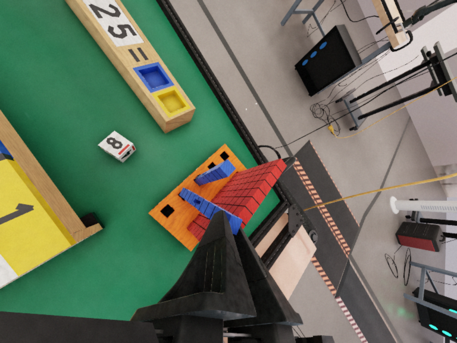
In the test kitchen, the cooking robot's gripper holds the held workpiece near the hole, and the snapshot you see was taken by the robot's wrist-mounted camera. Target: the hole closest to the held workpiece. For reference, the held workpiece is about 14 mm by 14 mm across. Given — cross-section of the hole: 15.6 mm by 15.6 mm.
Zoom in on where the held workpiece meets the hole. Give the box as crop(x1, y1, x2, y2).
crop(130, 160, 230, 260)
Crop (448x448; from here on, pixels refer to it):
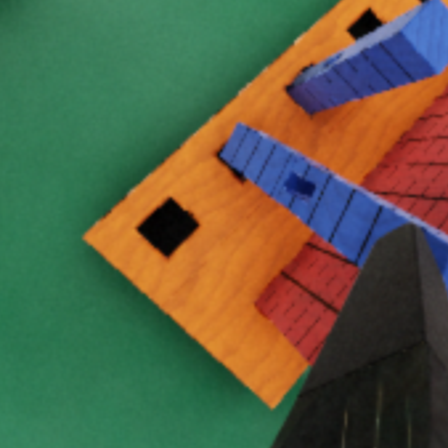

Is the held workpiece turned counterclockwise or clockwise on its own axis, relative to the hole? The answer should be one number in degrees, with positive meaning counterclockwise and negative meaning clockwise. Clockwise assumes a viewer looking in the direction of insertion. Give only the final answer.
21

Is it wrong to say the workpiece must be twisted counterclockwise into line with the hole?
Yes
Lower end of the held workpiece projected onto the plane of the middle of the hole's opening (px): (243,146)
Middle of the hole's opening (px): (244,153)

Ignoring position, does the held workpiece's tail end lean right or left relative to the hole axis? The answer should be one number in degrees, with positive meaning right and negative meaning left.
9

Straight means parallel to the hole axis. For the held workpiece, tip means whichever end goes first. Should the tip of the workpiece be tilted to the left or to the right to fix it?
The tip should be tilted to the right.

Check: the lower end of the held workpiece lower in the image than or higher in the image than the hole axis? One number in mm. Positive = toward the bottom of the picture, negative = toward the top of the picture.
-2.9

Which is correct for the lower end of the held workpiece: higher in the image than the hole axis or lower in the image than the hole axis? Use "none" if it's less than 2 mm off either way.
Higher
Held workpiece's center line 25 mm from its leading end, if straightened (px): (256,143)

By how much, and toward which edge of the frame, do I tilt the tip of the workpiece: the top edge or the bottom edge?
13° toward the bottom edge

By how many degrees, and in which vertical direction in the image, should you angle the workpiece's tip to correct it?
13° down

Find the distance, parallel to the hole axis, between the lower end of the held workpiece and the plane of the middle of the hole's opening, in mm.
Hard to tell when looking along the axis: about 0 to 20 mm. A side view would settle it.
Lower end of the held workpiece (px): (245,145)

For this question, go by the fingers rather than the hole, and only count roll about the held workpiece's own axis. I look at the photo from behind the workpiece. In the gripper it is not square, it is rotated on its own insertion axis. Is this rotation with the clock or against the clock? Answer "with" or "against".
against
